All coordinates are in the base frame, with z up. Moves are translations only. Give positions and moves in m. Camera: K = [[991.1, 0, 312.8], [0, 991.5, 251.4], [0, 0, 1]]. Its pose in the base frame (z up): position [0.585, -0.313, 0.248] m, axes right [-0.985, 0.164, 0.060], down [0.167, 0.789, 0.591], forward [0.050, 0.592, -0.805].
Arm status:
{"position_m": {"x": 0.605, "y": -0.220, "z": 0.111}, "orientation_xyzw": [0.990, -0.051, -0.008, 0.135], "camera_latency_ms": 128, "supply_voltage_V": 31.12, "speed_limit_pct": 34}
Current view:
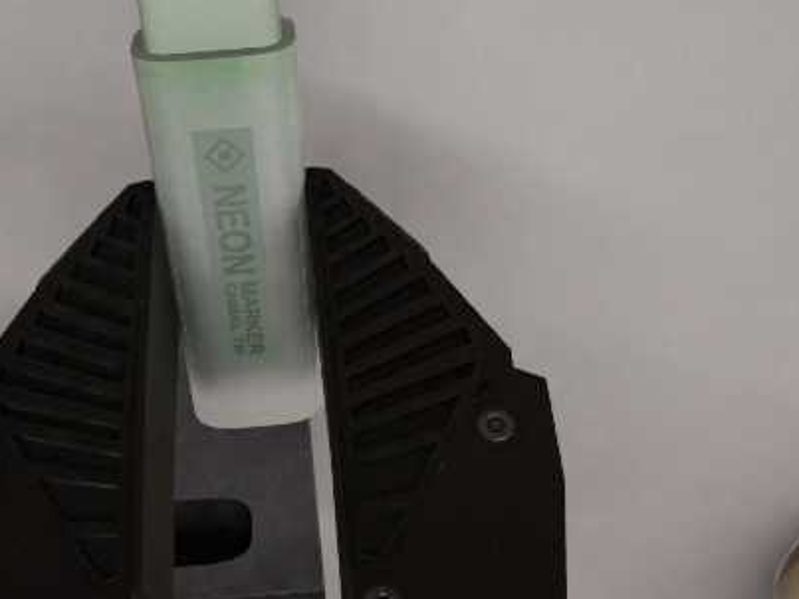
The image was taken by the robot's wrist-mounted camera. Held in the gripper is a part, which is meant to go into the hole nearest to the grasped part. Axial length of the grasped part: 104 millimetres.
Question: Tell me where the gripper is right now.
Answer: {"x": 0.605, "y": -0.220, "z": 0.111}

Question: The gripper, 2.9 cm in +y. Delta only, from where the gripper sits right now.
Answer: {"x": 0.000, "y": 0.029, "z": 0.000}

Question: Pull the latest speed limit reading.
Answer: 34%
